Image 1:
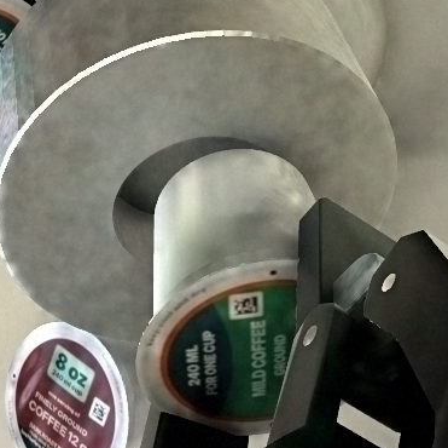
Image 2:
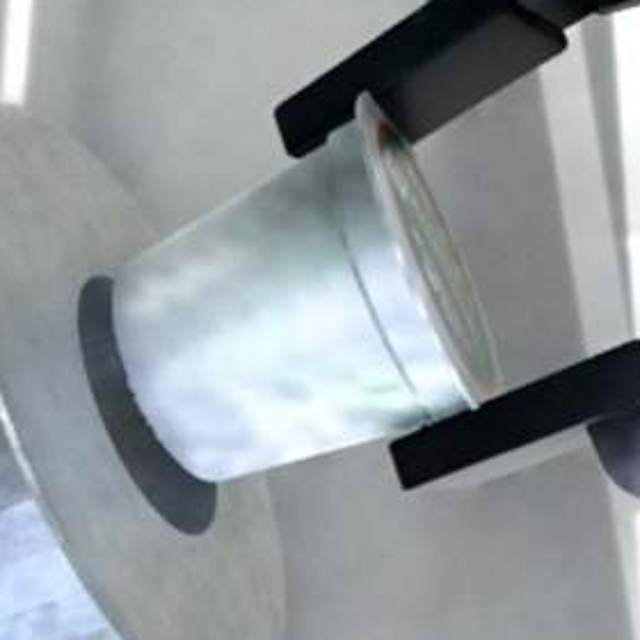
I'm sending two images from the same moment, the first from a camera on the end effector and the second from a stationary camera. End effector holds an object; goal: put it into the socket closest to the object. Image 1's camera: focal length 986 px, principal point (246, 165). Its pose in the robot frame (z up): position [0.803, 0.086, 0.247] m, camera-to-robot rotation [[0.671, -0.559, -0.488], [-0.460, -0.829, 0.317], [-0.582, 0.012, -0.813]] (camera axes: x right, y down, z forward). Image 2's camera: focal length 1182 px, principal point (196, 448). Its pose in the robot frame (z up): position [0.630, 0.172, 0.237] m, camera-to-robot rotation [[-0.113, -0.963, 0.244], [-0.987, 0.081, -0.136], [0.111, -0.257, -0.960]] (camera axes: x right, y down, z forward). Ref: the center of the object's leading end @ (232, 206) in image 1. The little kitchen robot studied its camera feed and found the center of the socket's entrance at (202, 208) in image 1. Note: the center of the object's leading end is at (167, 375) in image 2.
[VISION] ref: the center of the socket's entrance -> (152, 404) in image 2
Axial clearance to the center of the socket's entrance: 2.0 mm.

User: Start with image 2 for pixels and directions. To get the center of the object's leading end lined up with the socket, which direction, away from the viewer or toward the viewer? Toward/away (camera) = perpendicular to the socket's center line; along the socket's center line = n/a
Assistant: toward
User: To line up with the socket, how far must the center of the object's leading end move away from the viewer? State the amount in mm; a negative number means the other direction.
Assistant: -5.8
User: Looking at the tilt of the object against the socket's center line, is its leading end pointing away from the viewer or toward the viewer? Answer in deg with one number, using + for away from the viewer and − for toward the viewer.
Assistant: +4
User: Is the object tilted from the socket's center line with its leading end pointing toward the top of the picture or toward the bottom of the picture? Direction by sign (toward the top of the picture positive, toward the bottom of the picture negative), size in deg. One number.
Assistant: 0
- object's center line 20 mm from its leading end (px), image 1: (245, 267)
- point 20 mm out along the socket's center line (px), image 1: (219, 269)
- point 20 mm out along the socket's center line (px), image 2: (272, 353)
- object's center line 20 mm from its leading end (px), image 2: (283, 326)
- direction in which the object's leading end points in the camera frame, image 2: [-0.86, 0.34, 0.38]
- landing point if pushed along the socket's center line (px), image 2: (155, 380)
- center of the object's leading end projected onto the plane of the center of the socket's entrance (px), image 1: (230, 201)
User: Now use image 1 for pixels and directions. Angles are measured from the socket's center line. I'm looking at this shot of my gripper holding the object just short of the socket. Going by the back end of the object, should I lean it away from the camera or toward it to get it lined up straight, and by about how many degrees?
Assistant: Away from the camera, 2°
